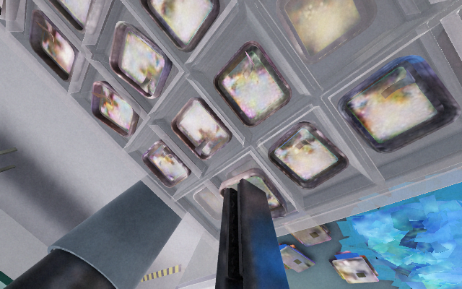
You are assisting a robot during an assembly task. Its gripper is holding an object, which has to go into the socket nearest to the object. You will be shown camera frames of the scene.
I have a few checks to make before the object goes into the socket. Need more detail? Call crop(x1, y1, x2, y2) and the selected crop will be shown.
crop(150, 80, 330, 260)
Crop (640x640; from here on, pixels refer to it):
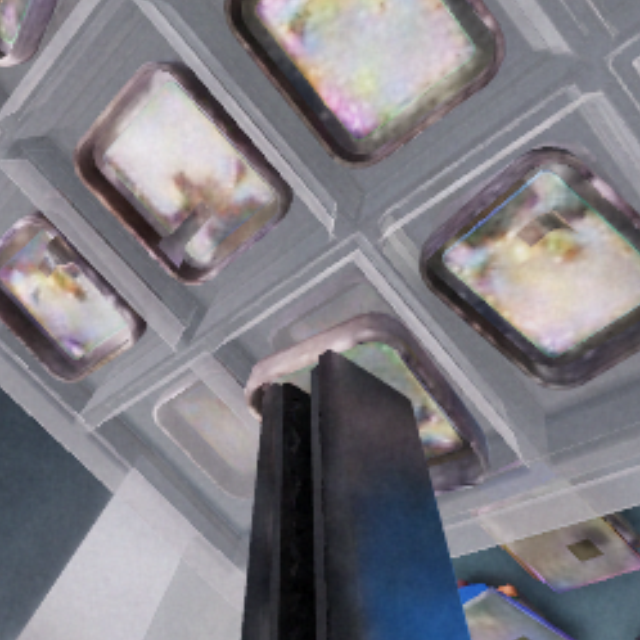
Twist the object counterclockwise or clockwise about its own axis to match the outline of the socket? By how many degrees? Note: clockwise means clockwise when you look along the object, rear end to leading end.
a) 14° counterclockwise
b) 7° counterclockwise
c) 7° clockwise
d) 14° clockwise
b
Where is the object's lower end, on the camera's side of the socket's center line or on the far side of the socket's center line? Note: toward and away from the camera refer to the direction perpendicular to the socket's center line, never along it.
Camera's side
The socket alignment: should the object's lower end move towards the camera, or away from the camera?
Away
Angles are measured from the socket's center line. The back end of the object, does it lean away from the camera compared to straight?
Yes
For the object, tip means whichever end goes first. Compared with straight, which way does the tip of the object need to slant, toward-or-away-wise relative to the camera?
Away from the camera
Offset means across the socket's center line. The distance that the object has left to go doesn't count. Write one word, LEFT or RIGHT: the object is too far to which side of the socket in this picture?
RIGHT
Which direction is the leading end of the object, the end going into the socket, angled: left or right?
left
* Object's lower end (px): [367, 402]
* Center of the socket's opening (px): [357, 410]
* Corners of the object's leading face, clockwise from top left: [242, 363], [389, 297], [496, 443], [350, 484]
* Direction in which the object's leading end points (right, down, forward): [0.19, -0.48, 0.86]
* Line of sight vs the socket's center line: 43°
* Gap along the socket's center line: 5.4 mm
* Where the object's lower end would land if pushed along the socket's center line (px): [370, 387]
